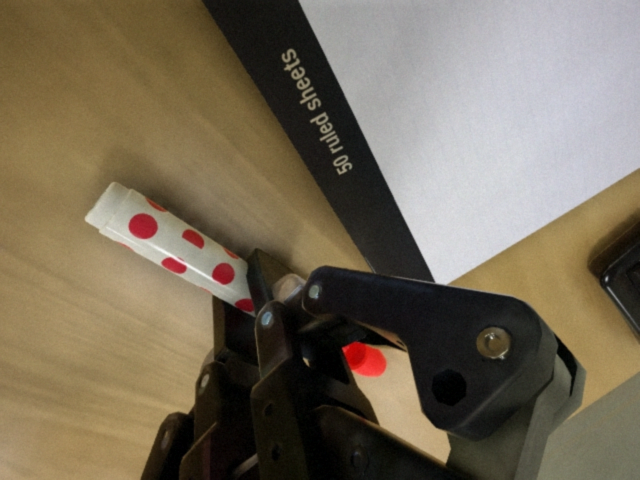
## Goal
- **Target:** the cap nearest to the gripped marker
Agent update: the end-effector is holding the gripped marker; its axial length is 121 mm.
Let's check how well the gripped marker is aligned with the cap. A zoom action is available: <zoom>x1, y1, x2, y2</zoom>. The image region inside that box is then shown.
<zoom>310, 300, 410, 400</zoom>
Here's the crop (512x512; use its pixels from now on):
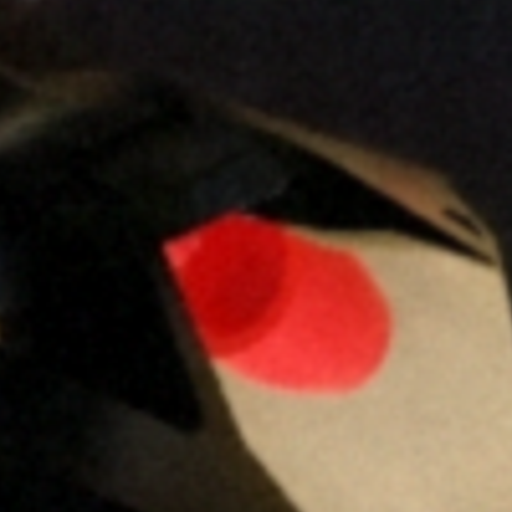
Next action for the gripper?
Move the gripped marker 3.6 mm away from the camera. Then slide it straight in.
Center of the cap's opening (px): (234, 270)
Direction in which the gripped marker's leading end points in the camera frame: [0.67, 0.53, 0.51]
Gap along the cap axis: 11.9 mm
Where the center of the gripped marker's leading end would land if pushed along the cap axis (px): (257, 283)
